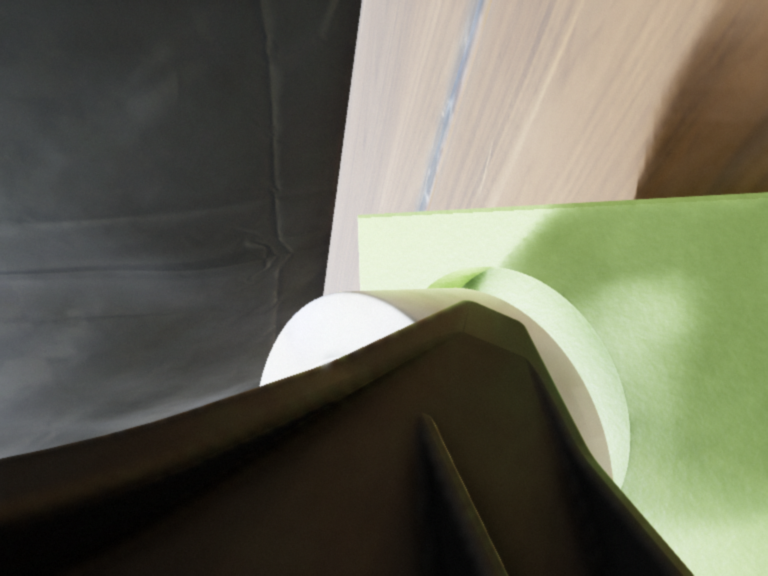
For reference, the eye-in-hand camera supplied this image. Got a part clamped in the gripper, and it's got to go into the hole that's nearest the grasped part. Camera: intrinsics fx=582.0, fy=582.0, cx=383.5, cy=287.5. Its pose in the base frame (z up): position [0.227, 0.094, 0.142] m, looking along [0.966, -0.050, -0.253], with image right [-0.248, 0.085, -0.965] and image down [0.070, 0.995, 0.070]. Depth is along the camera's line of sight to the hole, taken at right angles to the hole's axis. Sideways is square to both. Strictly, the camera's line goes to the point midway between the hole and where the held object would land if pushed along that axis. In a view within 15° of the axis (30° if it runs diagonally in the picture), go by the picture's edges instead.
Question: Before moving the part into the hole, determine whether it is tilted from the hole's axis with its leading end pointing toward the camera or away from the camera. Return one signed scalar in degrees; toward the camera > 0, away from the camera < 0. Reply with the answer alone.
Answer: 0
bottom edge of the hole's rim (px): (553, 547)
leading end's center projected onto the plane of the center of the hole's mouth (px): (520, 422)
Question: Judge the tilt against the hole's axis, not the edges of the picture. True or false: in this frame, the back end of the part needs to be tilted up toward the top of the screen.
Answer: False
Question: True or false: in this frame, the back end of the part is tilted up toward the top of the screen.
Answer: True
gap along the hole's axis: 2.27 cm
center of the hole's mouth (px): (490, 405)
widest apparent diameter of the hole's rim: 294 px
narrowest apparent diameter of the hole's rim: 223 px
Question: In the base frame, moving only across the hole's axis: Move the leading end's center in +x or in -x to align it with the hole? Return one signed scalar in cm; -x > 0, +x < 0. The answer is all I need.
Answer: -0.68
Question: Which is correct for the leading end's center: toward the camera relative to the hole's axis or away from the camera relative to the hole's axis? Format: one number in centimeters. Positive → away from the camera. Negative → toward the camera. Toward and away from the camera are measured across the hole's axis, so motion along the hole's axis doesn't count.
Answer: -0.61
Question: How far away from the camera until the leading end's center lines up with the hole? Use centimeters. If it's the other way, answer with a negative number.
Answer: 0.61
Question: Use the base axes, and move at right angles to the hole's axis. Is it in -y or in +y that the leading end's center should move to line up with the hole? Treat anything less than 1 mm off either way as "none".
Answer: -y
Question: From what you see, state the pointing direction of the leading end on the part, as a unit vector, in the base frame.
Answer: [0.45, 0.01, -0.89]
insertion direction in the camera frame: [0.72, -0.09, 0.69]
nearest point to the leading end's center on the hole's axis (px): (426, 430)
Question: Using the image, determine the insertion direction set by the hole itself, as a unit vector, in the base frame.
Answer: [0.48, -0.06, -0.87]
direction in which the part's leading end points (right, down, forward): [0.75, -0.02, 0.66]
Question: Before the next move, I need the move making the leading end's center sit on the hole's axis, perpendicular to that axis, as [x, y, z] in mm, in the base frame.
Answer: [6.8, -3.5, 4.0]
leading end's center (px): (457, 450)
